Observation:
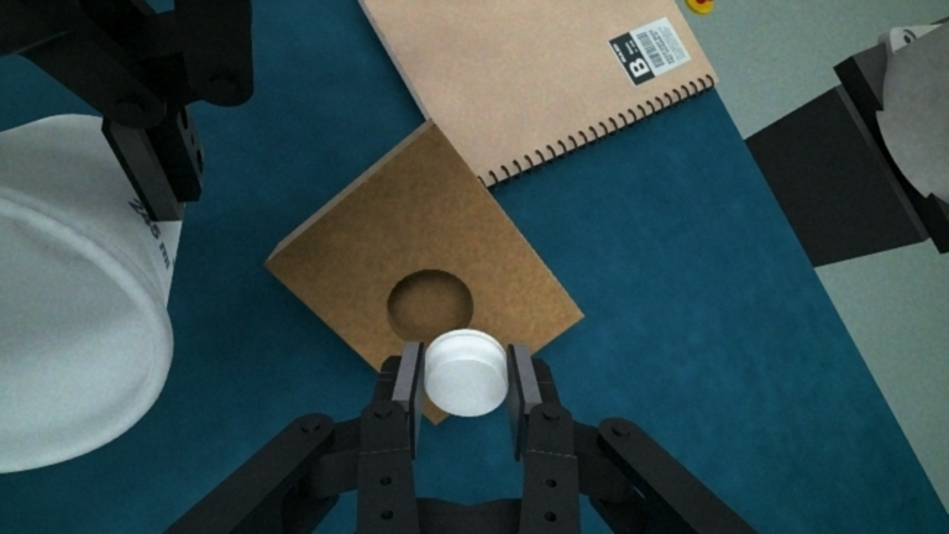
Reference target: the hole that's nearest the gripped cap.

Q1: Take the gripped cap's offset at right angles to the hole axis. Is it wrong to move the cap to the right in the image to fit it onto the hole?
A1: Yes
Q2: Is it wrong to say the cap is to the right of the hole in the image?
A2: No
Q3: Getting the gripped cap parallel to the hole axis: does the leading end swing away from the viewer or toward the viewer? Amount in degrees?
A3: 8° away
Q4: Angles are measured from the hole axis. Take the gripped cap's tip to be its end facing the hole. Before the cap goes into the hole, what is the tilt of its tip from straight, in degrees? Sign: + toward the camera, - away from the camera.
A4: +8°
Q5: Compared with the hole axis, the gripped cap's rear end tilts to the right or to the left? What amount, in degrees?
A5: 8° left
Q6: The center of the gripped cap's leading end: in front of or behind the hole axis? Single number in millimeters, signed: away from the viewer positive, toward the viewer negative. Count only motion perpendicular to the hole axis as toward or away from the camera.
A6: 12.3
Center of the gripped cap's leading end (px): [465, 360]
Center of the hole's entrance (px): [430, 309]
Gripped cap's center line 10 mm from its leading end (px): [465, 379]
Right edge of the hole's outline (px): [473, 302]
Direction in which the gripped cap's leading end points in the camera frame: [-0.01, -0.50, 0.87]
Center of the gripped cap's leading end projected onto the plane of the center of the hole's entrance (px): [458, 331]
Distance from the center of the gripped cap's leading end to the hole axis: 15.9 mm
